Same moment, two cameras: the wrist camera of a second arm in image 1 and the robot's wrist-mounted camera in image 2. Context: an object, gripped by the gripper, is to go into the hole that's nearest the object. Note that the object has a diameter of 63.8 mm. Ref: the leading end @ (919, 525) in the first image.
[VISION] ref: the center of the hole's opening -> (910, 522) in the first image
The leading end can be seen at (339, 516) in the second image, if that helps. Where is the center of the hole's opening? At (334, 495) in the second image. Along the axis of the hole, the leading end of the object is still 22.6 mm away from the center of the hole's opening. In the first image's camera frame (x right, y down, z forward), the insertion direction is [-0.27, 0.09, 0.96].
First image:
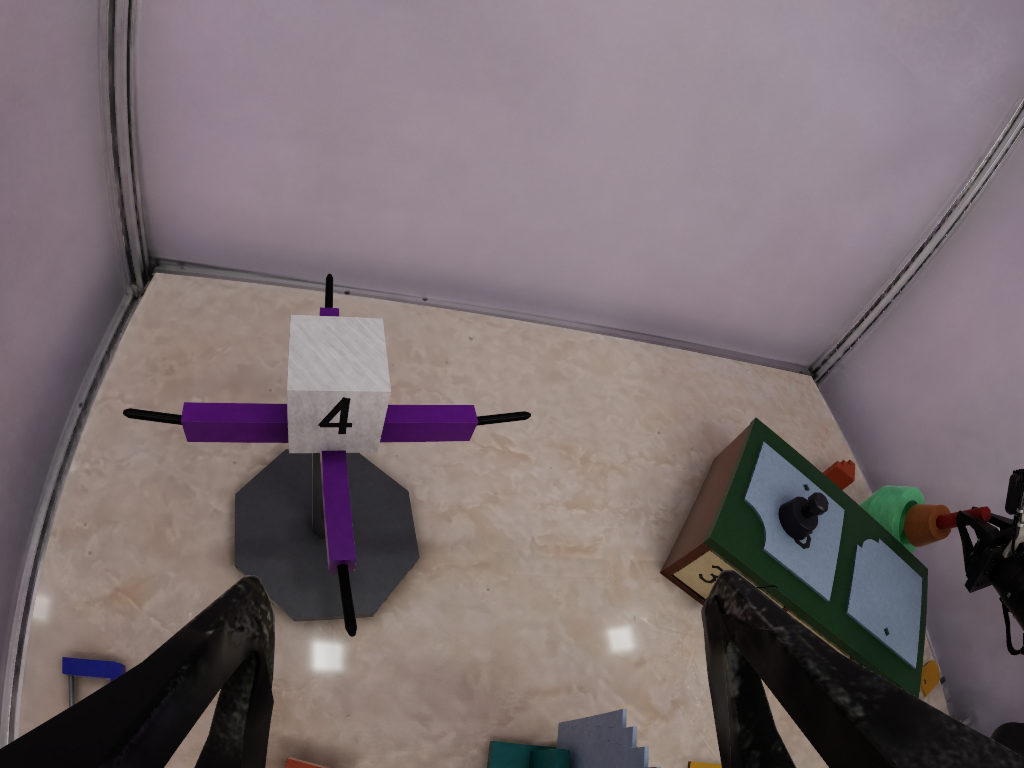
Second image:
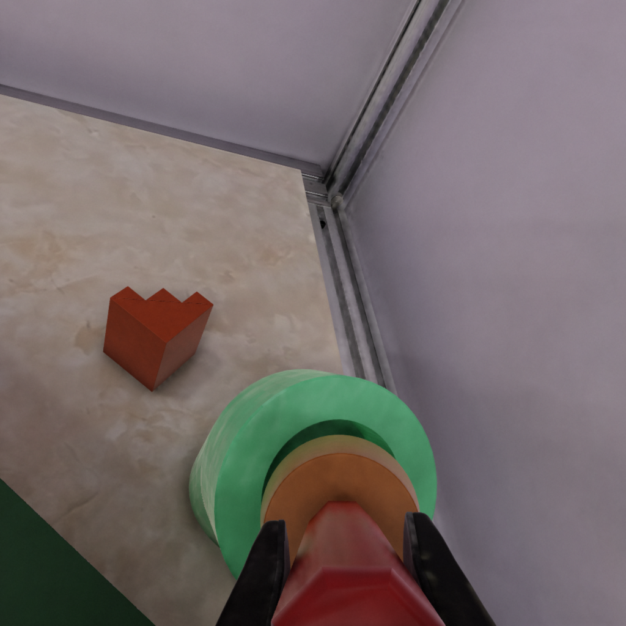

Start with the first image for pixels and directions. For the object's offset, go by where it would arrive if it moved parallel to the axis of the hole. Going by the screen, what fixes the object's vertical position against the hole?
Bring it higher
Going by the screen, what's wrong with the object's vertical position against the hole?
It's low
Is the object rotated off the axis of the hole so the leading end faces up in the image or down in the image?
Down
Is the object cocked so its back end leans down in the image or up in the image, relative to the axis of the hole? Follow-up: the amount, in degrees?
Up, 9°
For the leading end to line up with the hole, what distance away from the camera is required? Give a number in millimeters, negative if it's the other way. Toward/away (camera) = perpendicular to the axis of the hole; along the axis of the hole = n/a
6
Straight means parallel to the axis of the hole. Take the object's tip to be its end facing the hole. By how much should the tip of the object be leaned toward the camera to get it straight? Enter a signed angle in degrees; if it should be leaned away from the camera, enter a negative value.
24°
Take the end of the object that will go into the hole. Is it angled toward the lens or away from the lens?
Away from the lens
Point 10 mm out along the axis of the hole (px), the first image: (915, 523)
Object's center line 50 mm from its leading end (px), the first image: (940, 522)
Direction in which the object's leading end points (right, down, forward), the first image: [0.10, 0.31, 0.94]
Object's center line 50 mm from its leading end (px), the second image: (342, 535)
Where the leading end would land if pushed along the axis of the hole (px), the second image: (320, 499)
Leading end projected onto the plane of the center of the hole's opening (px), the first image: (907, 524)
